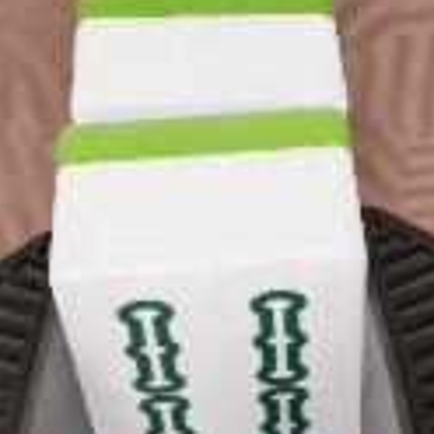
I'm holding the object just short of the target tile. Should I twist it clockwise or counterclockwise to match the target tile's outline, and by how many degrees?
Clockwise, 4 degrees.

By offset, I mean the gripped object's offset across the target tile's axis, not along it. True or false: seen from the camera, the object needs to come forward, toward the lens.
False
